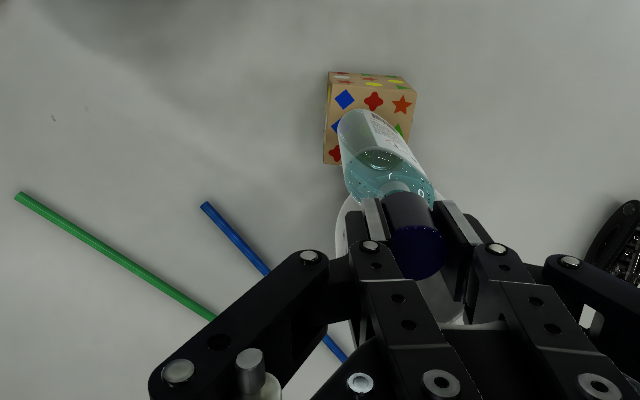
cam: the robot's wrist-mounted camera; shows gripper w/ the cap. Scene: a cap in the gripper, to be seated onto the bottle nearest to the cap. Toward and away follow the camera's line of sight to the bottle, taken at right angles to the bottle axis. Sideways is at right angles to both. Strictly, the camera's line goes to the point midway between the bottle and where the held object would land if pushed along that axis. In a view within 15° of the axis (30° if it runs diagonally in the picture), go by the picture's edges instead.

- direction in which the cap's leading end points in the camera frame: [0.00, -0.49, 0.87]
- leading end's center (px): (401, 216)
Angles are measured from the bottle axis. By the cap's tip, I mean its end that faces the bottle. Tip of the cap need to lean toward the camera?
No
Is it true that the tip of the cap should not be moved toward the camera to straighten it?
Yes
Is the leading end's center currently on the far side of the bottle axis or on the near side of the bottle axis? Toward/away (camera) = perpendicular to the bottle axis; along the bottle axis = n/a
near side
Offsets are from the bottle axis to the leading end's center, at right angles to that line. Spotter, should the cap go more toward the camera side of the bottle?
No
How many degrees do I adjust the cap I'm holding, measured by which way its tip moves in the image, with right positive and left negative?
-2°
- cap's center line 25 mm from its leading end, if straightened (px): (414, 248)
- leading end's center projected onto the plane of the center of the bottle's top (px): (392, 195)
